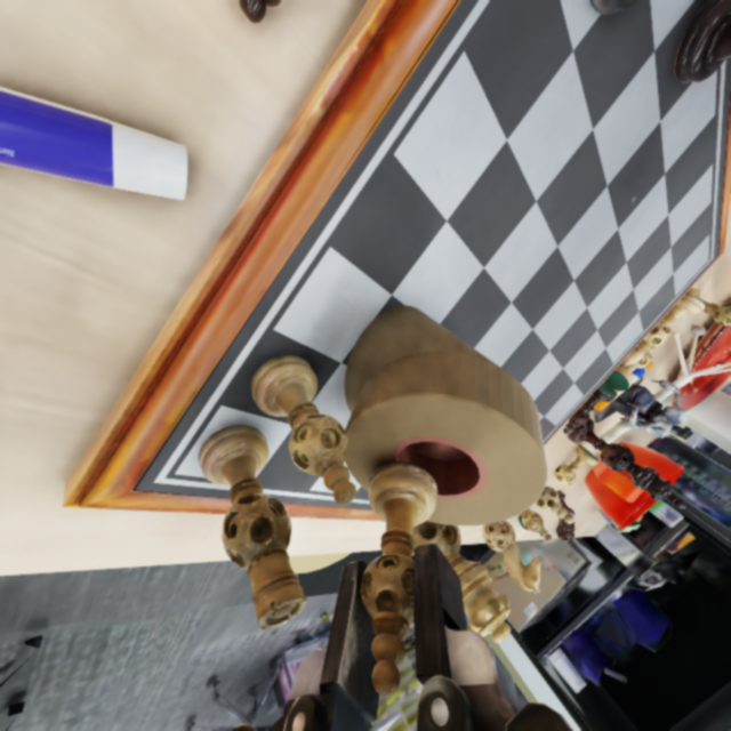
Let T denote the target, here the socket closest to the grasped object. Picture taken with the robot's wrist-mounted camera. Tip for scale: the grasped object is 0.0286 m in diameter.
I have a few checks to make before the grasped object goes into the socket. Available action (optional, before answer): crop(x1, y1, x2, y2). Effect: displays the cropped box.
crop(220, 361, 590, 731)
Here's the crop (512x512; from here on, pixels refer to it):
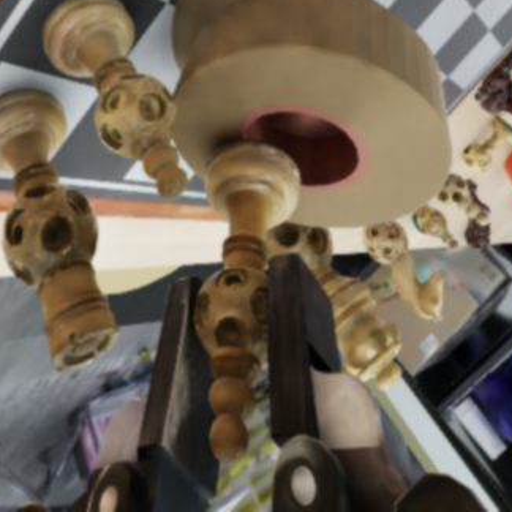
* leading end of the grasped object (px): (252, 172)
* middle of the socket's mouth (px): (298, 151)
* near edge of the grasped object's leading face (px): (256, 138)
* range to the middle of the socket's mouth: 15.2 cm
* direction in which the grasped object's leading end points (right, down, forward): [0.16, -0.50, 0.85]
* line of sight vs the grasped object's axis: 49°
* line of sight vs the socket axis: 53°
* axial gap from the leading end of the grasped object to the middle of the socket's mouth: 3.2 mm
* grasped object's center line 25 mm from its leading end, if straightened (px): (235, 252)
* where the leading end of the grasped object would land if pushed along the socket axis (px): (254, 164)
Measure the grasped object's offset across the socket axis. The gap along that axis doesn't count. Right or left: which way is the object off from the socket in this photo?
It's off to the left.
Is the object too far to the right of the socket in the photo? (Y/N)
N
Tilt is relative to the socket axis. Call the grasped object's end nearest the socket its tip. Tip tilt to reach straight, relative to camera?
8° toward the camera.
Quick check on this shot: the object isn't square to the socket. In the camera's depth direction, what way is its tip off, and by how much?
Away from the camera, 8°
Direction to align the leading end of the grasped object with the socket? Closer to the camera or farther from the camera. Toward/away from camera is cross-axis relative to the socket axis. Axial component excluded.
closer
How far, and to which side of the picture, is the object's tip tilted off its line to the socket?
6° to the left
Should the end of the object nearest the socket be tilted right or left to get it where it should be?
right
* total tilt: 10°
